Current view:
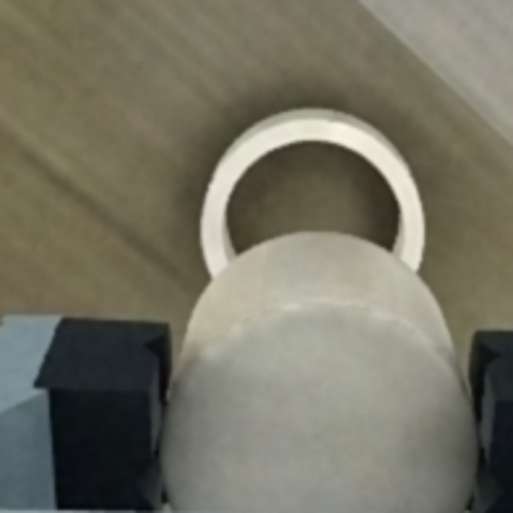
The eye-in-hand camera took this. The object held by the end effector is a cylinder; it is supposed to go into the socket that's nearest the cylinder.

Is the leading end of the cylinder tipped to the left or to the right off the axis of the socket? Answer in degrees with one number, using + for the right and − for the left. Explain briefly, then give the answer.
Leading end at (317, 359)
20 mm back along its center line: (319, 423)
If it were straight, that would be at (317, 423)
The difference has a component of 2.5 px to the right
At about 10.39 px/mm, that's 2.5 / 10.39 = 0.2 mm
Its tail end leans asin(0.2 / 20) = 1° that way, so its leading end points to the left
Answer: -1
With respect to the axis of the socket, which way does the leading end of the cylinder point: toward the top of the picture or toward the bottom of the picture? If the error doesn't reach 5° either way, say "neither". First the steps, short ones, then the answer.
Leading end at (317, 359)
20 mm back along its center line: (319, 423)
If it were straight, that would be at (317, 423)
The difference has a component of 0.0 px toward the bottom of the picture
At about 9.71 px/mm, that's 0.0 / 9.71 = 0.0 mm
Its tail end leans asin(0.0 / 20) = 0° that way
Answer: neither
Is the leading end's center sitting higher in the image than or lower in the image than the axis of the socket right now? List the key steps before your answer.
Leading end at (317, 359), socket at (312, 233)
Gap along the axis ≈ 96.9 mm
Pushed straight in, it lands at (319, 190)
Its miss has a component of 42.2 px toward the top of the picture
Scale that way ≈ 5.53 px/mm
Offset = 42.2 / 5.53 = 7.6 mm
Answer: Higher
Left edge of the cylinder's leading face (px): (184, 362)
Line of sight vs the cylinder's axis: 18°
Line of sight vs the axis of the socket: 13°
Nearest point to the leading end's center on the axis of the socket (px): (306, 424)
